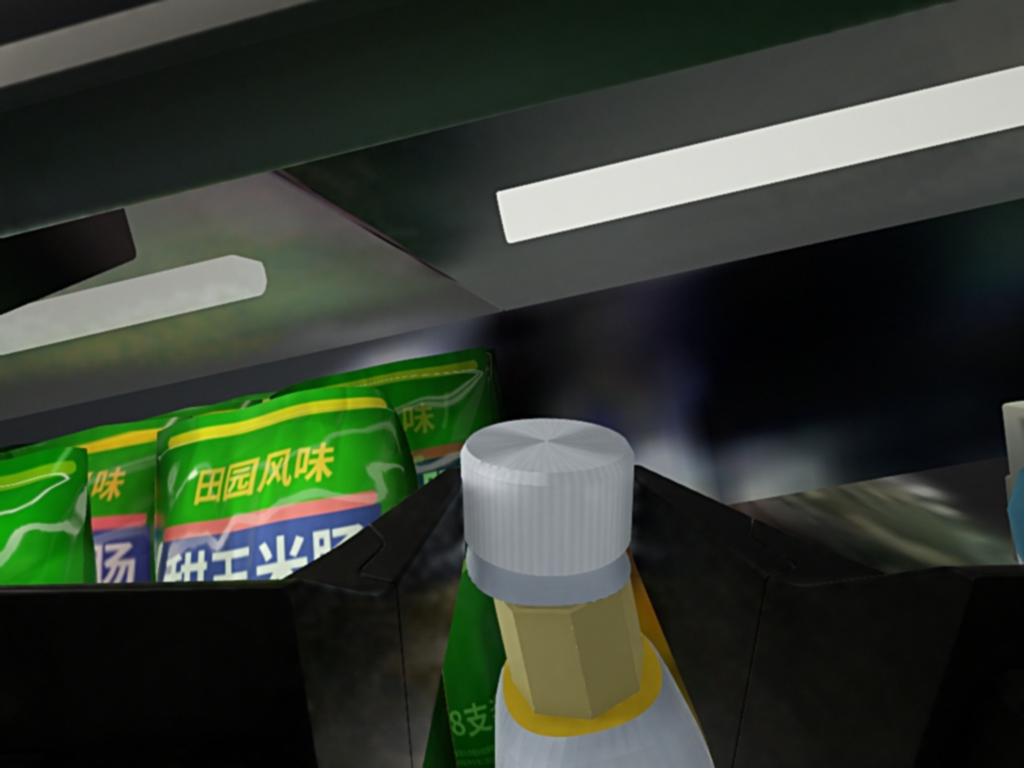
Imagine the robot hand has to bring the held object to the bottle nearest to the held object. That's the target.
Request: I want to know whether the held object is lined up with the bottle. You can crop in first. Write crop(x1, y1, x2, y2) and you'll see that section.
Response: crop(450, 410, 710, 670)
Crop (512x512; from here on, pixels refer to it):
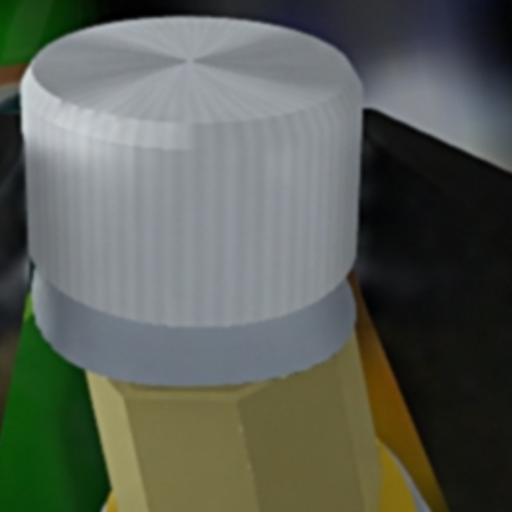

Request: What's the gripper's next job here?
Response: Tilt the held object's top 11.0° left and 6.9° farther from the camera, pivoting on its leading end. Move the held object 2.0 mm right. Then guide it straight on.

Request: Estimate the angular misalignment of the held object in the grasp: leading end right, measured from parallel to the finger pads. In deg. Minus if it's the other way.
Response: +0.5

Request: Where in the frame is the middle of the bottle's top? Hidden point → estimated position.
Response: [215, 321]

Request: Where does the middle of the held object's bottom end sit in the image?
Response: [189, 280]

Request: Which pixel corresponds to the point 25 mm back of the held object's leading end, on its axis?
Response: [189, 73]

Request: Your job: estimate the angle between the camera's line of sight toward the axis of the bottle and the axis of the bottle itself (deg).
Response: 62.0°

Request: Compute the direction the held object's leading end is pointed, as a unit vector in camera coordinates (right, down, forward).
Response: [0.01, 0.98, 0.21]

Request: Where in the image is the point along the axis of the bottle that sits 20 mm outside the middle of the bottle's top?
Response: [180, 156]

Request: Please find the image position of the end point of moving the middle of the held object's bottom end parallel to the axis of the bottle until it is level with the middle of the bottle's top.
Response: [199, 325]
